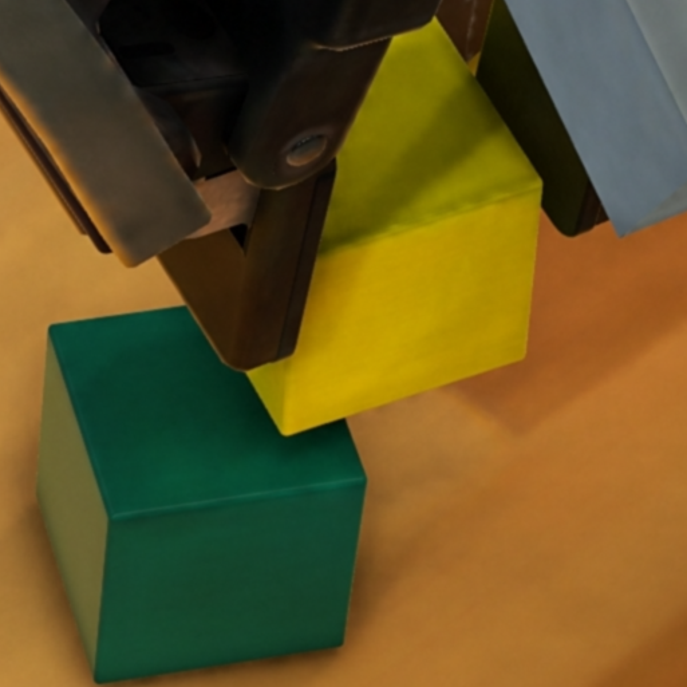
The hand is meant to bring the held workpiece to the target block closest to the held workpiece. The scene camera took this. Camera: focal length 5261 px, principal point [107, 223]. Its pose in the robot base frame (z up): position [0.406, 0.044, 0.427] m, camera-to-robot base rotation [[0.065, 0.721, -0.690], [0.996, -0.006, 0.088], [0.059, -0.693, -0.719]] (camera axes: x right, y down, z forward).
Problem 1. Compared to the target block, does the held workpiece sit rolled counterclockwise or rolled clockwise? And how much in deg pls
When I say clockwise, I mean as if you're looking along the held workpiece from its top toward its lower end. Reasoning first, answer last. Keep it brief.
Across its lower end, its midline runs from [228, 346] to [469, 269]
Matched to the target block, that would run from [220, 330] to [477, 284]
So it's rolled about 9° counterclockwise
So: counterclockwise, 9°
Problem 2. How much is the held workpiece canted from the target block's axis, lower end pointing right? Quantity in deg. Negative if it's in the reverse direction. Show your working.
Lower end at [349, 307]
20 mm back along its center line: [357, 184]
If it were straight, that would be at [366, 180]
The difference has a component of 9.0 px left
At about 9.33 px/mm, that's 9.0 / 9.33 = 1.0 mm
Its top leans asin(1.0 / 20) = 3° that way, so its lower end points right
So: 3
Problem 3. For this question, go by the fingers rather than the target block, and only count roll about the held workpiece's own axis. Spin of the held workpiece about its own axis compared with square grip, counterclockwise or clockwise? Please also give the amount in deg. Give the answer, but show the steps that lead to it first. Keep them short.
Across its lower end, its midline runs from [228, 346] to [469, 269]
Square in the fingers, that would run from [234, 355] to [463, 260]
So it's rolled about 6° clockwise
So: clockwise, 6°
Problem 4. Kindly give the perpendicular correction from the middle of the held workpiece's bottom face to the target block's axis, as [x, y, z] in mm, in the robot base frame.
[6.5, -15.8, 0.0]
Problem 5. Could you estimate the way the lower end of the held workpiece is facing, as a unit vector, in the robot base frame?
[-0.03, 0.05, -1.00]
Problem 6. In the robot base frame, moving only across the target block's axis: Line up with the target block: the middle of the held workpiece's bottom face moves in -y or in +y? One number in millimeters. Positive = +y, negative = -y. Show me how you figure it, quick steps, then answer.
Move right ≈ -14.4 mm, along [0.18, 0.98, 0.00]
Move away from the camera ≈ -9.1 mm, along [-0.98, 0.18, 0.00]
y: -14.4 × 0.98 + -9.1 × 0.18 = -15.8 mm
So: -15.8
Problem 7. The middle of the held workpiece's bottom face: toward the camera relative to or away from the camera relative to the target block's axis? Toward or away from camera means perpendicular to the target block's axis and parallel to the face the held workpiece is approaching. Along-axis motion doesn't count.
away
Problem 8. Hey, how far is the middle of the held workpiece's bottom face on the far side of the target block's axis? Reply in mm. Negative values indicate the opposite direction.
9.1
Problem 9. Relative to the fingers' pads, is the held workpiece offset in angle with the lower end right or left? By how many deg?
0°
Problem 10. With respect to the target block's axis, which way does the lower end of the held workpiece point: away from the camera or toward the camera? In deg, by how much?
away, 2°
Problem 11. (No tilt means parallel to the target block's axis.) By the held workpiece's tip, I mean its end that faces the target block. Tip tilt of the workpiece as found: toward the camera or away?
As found, the tip is tilted 2° away from the camera.
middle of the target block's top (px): [206, 399]
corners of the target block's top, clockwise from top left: [44, 320], [299, 285], [371, 480], [108, 519]
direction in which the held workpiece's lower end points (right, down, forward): [-0.01, 0.67, 0.74]
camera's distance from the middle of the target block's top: 57.9 cm
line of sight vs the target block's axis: 42°
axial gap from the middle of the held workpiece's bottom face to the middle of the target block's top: 7.8 mm
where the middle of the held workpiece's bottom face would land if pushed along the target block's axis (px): [343, 355]
